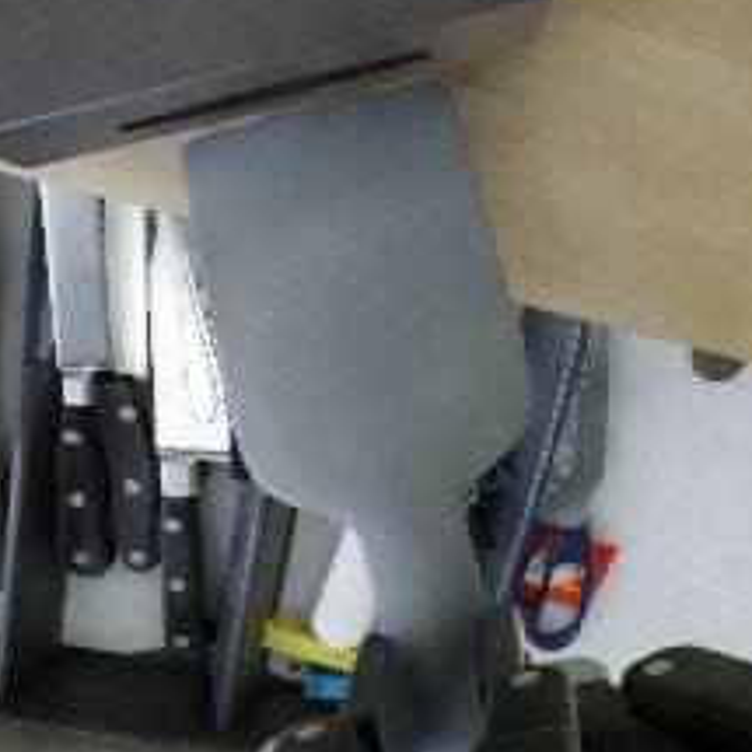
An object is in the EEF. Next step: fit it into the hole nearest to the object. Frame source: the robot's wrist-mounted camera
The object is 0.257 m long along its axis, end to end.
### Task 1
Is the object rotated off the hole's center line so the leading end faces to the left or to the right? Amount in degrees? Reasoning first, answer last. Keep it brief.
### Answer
Leading end at (311, 108)
50 mm back along its center line: (372, 355)
If it were straight, that would be at (374, 356)
The difference has a component of 1.5 px to the left
At about 5.17 px/mm, that's 1.5 / 5.17 = 0.3 mm
Its tail end leans asin(0.3 / 50) = 0° that way
=> 0°
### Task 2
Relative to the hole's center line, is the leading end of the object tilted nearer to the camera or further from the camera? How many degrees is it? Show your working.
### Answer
If it were straight, the object would be seen about 75° from end-on
It's seen about 69° from end-on
Its tail end leans 75 - 69 = 6° nearer to the camera, so its leading end points further from the camera
=> further, 6°
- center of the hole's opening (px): (277, 91)
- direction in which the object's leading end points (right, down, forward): [-0.25, -0.97, 0.07]
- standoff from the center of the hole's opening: 2.7 mm
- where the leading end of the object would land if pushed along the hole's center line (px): (307, 95)
